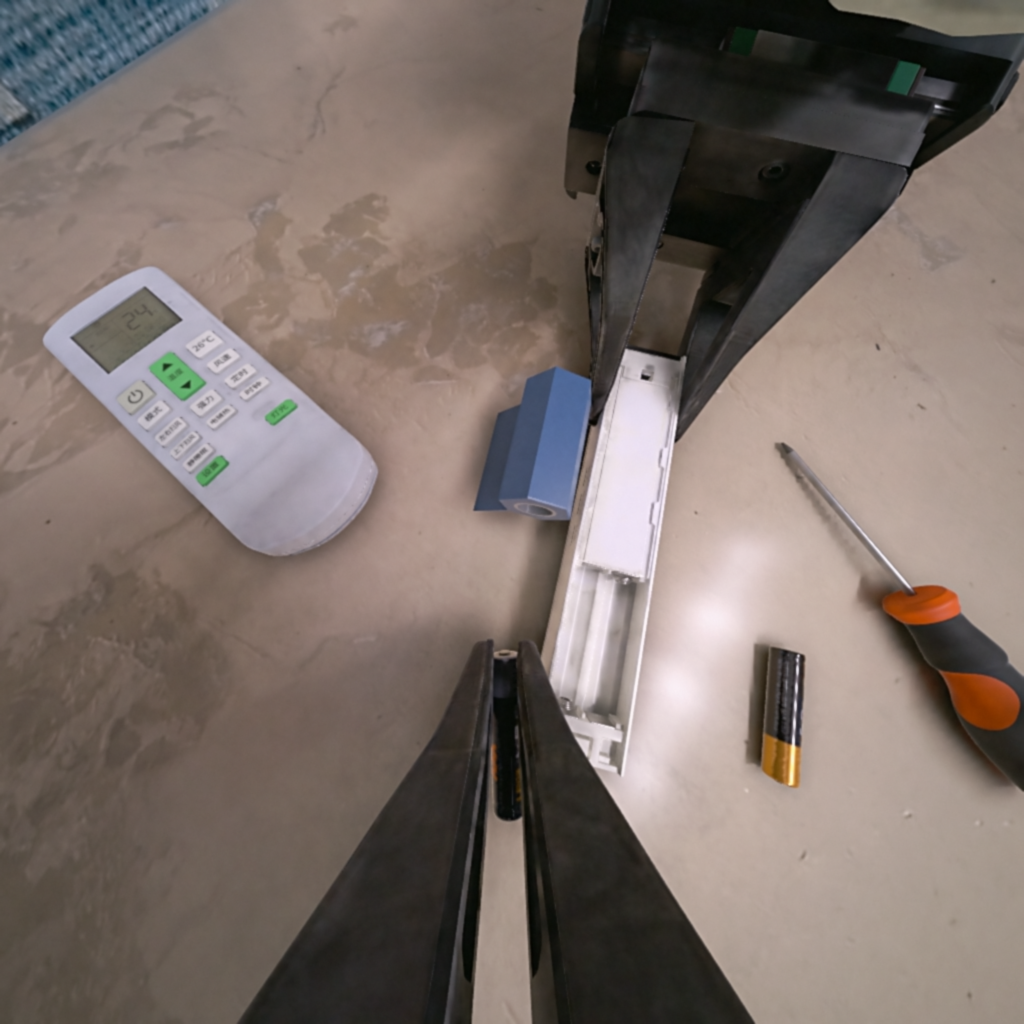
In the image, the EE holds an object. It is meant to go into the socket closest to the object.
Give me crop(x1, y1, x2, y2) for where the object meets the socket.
crop(290, 430, 670, 810)
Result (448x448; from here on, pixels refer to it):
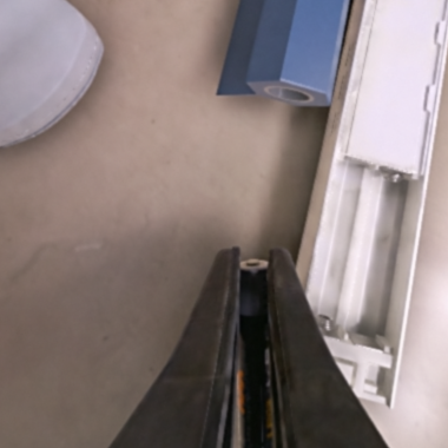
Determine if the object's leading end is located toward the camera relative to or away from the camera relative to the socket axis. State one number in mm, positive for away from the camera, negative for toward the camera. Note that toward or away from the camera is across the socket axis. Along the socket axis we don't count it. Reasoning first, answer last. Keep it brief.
Leading end at (252, 260), socket at (288, 94)
Gap along the axis ≈ 47.2 mm
Pushed straight in, it lands at (287, 98)
Its miss has a component of 3.8 px away from the camera
Scale that way ≈ 0.79 px/mm
Offset = 3.8 / 0.79 = 4.8 mm
So: 4.8
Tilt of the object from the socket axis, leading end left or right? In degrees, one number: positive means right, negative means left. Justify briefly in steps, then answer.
Leading end at (252, 260)
30 mm back along its center line: (257, 383)
If it were straight, that would be at (227, 382)
The difference has a component of 29.8 px right
At about 3.88 px/mm, that's 29.8 / 3.88 = 7.7 mm
Its rear end leans asin(7.7 / 30) = 15° that way, so its leading end points left
So: -15
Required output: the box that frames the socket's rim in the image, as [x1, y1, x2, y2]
[267, 87, 309, 100]
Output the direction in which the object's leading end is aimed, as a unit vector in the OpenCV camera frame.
[-0.04, -0.98, 0.20]
